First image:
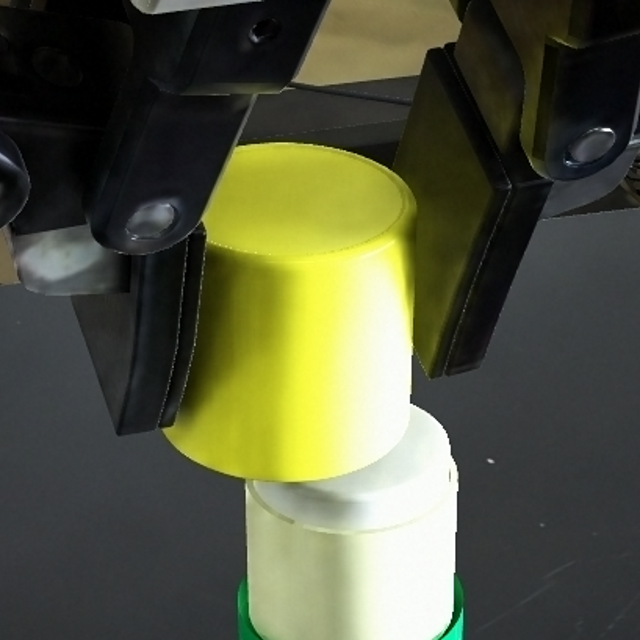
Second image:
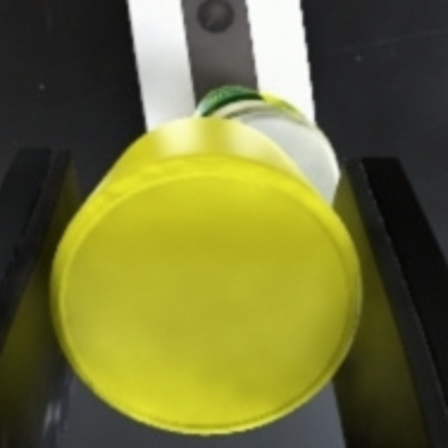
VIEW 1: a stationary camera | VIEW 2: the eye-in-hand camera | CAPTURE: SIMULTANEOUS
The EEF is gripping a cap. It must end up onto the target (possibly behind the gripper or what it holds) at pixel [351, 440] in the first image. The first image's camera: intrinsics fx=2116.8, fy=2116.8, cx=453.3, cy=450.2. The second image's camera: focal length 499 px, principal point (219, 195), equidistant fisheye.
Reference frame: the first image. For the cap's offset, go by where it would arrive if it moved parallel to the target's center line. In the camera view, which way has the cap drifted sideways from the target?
To the left

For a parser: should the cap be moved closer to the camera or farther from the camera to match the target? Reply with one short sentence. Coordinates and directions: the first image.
It should be moved farther from the camera.
